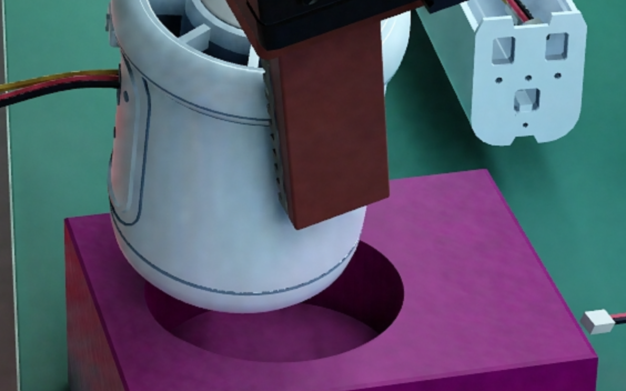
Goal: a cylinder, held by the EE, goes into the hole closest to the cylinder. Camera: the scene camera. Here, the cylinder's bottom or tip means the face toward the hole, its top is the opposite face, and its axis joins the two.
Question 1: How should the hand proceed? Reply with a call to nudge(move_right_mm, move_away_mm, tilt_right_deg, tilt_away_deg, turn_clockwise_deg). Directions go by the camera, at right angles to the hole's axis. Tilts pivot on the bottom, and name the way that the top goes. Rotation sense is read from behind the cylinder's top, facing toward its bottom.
nudge(8.3, -1.9, -5, 12, 0)
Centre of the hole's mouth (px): (274, 289)
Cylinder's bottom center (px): (233, 231)
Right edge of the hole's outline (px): (404, 291)
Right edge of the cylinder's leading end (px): (352, 240)
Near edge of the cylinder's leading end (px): (229, 317)
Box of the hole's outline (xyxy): [145, 221, 404, 362]
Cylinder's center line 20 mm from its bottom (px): (242, 158)
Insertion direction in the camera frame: [-0.02, 0.86, 0.52]
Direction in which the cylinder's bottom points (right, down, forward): [-0.10, 0.72, 0.68]
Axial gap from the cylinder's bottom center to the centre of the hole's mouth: 1.26 cm
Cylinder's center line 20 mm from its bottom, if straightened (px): (234, 145)
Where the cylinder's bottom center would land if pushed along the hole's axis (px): (233, 284)
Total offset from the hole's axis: 0.86 cm
